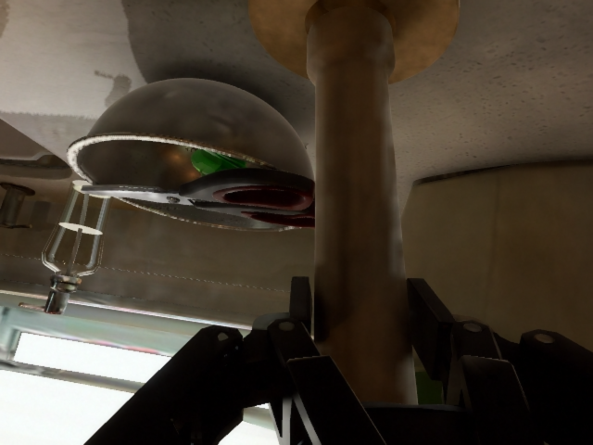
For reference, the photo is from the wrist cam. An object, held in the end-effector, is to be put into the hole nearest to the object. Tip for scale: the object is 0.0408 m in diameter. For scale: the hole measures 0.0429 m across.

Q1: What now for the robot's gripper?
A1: Tilt the object's rear end 8° to the left, pivoting on its leading end. Shift the object 2 mm nearer to the camera. Then push it straight in.
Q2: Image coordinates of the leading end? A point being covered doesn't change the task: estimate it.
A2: (349, 36)
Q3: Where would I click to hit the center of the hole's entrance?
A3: (349, 28)
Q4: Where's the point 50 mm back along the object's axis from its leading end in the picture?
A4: (353, 129)
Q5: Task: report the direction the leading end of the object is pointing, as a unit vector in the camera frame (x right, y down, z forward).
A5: [0.00, -0.95, 0.30]
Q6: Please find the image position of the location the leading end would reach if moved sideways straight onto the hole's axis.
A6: (348, 32)
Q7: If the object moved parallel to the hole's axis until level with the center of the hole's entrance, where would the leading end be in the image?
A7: (349, 31)
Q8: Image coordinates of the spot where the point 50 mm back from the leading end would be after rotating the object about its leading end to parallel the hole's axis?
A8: (336, 129)
